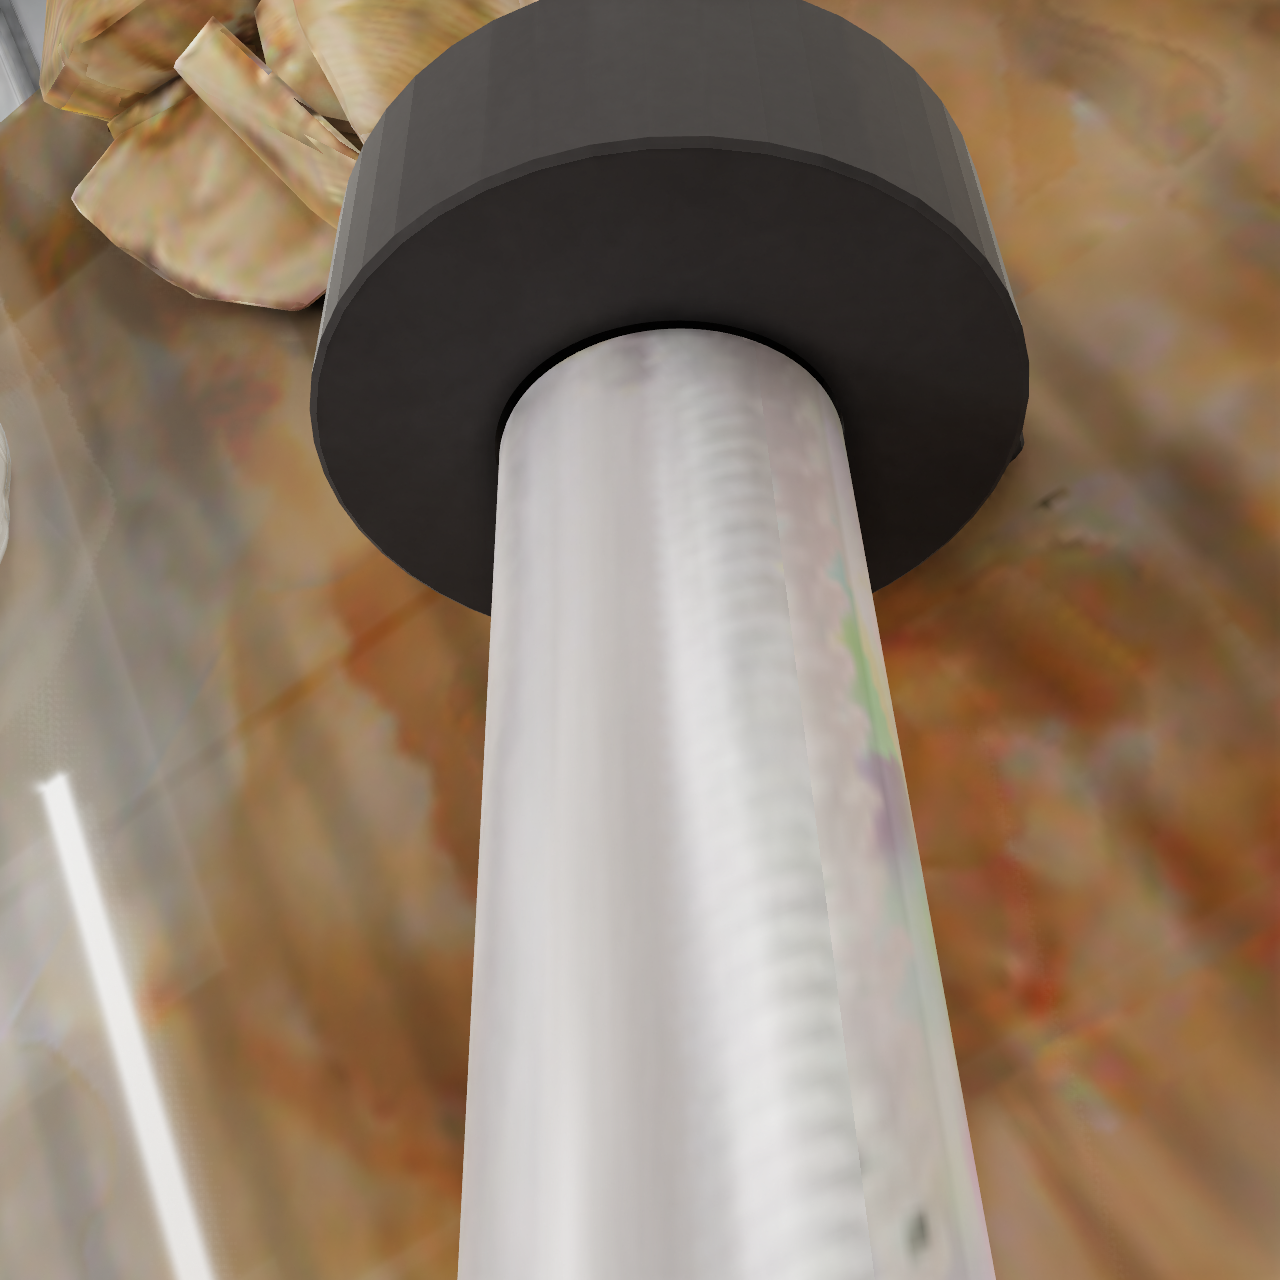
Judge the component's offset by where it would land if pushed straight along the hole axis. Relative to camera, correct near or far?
Far
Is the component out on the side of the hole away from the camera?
No
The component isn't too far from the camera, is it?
No, it isn't.
